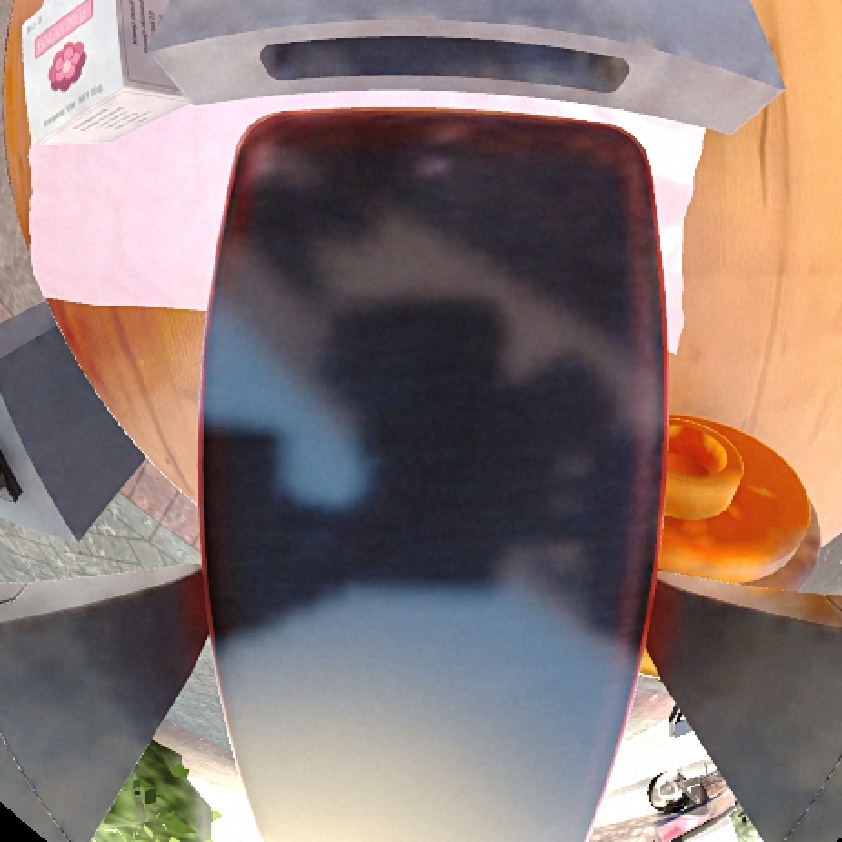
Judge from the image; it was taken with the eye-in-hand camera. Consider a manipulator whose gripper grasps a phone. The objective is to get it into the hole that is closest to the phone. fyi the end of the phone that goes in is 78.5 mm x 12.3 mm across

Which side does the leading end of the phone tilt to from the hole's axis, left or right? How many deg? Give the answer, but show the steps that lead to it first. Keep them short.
Leading end at (445, 117)
50 mm back along its center line: (435, 387)
If it were straight, that would be at (435, 387)
The difference has a component of 0.3 px left
At about 6.21 px/mm, that's 0.3 / 6.21 = 0.0 mm
Its back end leans asin(0.0 / 50) = 0° that way
So: 0°
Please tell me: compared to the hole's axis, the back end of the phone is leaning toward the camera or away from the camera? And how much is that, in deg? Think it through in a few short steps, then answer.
If it were straight, the phone would be seen about 57° from end-on
It's seen about 54° from end-on
Its back end leans 57 - 54 = 3° toward the camera, so its leading end points away from the camera
So: Toward, 3°
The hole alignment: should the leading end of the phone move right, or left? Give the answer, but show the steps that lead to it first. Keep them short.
Leading end at (445, 117), hole at (444, 57)
Gap along the axis ≈ 16.6 mm
Pushed straight in, it lands at (448, 54)
Its miss has a component of 3.4 px right
Scale that way ≈ 4.84 px/mm
Offset = 3.4 / 4.84 = 0.7 mm
So: Left
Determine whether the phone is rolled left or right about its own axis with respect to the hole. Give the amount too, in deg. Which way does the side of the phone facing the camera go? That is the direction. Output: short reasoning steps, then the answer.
Across its leading end, its midline runs from (267, 121) to (622, 135)
Matched to the hole, that would run from (267, 121) to (622, 135)
So it's rolled about 0°
So: 0°
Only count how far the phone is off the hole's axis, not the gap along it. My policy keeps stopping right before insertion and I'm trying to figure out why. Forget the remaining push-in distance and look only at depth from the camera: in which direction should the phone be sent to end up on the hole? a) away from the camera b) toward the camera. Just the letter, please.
a
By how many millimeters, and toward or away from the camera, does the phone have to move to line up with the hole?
1.2 mm away from the camera.
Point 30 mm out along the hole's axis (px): (439, 182)
